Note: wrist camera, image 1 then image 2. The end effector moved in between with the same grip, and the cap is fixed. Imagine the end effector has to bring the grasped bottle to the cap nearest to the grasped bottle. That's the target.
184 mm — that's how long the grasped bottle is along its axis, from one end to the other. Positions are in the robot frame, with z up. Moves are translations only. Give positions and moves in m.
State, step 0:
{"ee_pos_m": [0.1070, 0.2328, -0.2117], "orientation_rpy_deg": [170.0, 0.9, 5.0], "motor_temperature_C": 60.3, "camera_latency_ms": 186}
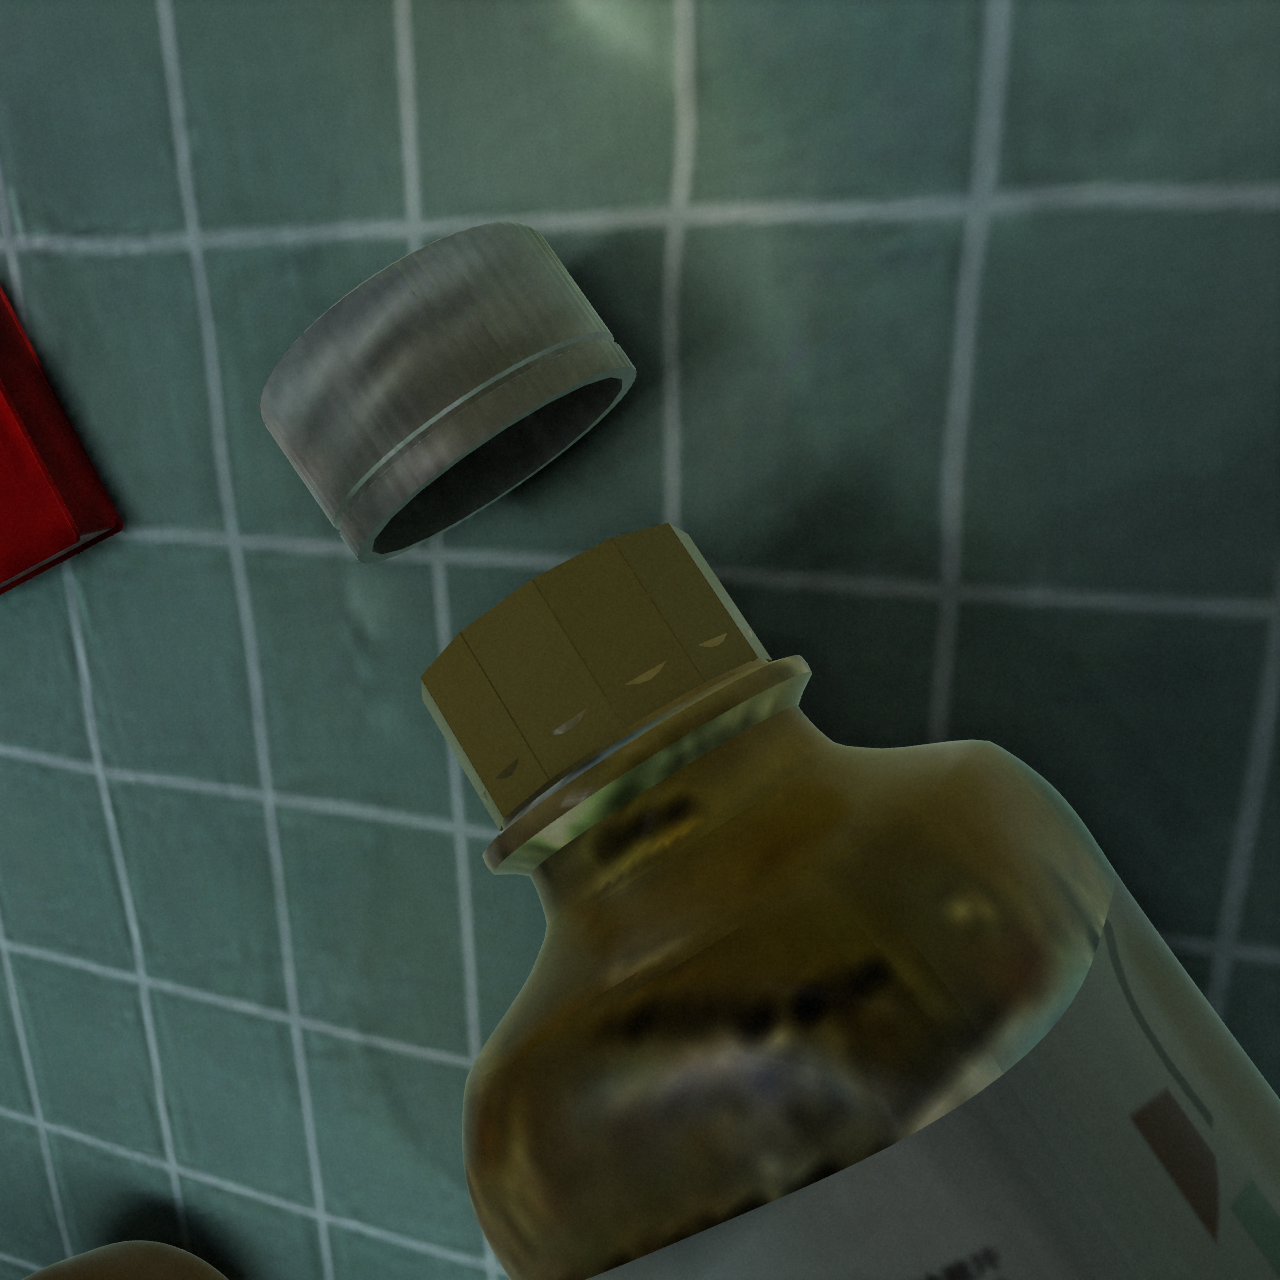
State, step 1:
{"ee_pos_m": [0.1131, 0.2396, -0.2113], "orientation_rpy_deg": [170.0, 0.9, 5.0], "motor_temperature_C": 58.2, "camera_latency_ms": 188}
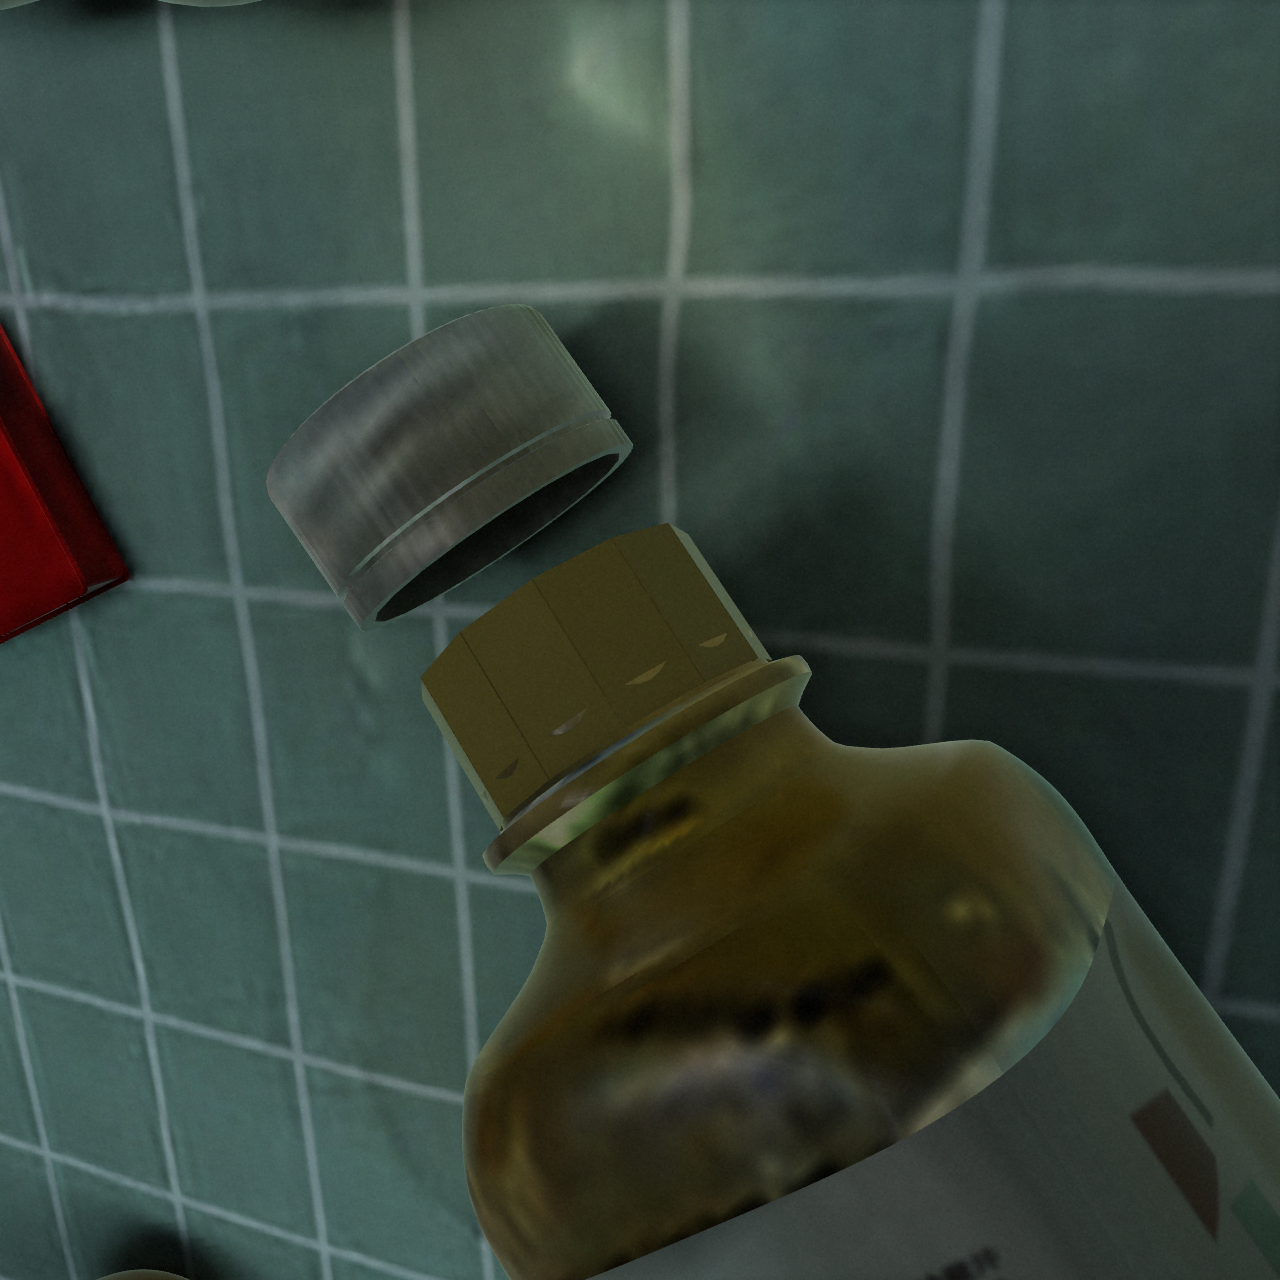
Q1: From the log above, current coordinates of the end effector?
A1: [0.1131, 0.2396, -0.2113]

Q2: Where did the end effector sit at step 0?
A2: [0.1070, 0.2328, -0.2117]
